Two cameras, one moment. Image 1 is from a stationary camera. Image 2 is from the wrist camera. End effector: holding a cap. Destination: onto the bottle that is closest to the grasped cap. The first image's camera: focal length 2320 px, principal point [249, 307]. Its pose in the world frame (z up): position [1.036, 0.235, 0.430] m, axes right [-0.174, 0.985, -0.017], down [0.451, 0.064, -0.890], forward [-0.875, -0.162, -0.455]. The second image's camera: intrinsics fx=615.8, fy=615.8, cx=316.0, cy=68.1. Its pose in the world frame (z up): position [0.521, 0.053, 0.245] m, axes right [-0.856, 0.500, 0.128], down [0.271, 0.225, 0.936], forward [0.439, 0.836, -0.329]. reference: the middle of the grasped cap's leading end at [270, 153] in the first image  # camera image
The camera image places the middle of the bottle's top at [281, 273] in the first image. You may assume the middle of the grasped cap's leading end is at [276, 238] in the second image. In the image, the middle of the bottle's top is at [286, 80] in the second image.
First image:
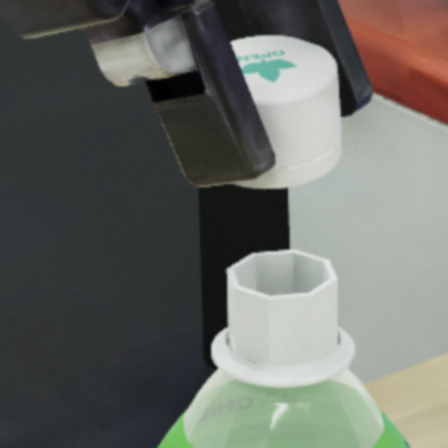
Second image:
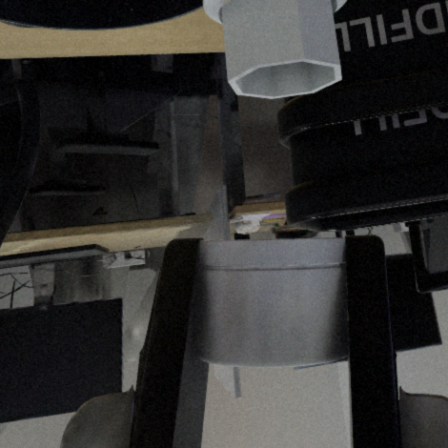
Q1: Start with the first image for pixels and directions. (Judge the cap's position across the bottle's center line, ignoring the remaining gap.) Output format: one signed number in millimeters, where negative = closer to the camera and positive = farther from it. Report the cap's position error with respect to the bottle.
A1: -5.7

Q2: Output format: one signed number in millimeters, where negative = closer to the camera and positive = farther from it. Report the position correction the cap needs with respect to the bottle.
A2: 5.7

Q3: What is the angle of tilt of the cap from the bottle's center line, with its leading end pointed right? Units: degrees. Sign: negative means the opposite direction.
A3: 1

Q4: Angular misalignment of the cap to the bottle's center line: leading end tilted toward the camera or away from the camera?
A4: away

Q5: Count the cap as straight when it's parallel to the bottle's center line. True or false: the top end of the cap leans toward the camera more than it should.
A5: True
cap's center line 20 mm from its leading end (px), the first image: [267, 69]
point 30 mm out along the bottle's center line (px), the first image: [280, 148]
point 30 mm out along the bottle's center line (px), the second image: [303, 226]
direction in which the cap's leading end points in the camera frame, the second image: [-0.02, -0.96, 0.27]
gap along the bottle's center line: 31.4 mm
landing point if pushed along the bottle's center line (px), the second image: [260, 87]
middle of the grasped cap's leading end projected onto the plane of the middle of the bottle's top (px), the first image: [272, 285]
